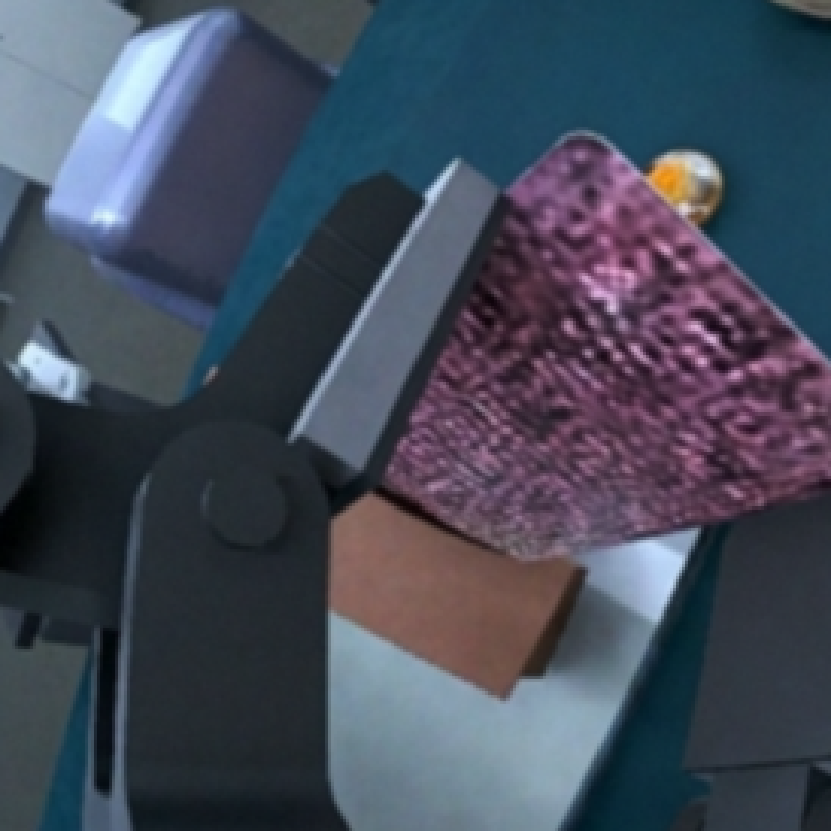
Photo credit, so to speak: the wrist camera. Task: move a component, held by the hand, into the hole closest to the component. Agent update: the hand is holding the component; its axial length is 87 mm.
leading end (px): [410, 494]
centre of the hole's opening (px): [401, 500]
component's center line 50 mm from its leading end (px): [571, 423]
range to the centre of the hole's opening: 16.4 cm
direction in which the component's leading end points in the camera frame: [-0.49, 0.25, 0.83]
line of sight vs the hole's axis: 2°
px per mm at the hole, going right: 4.7
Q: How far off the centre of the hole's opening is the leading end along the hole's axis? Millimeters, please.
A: Hard to tell from nearly end-on: about 9 to 26 mm. A side view would help.
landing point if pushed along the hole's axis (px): [408, 497]
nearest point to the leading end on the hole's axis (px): [402, 497]
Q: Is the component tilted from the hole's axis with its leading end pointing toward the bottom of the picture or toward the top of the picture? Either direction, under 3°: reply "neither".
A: down
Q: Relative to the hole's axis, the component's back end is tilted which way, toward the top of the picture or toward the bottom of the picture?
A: up
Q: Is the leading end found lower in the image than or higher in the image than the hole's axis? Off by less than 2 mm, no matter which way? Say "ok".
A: ok
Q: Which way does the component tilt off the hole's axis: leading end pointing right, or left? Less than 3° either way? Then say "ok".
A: left
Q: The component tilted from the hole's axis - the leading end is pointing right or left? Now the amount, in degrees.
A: left, 24°
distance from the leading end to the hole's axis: 1.6 mm
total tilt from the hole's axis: 26°
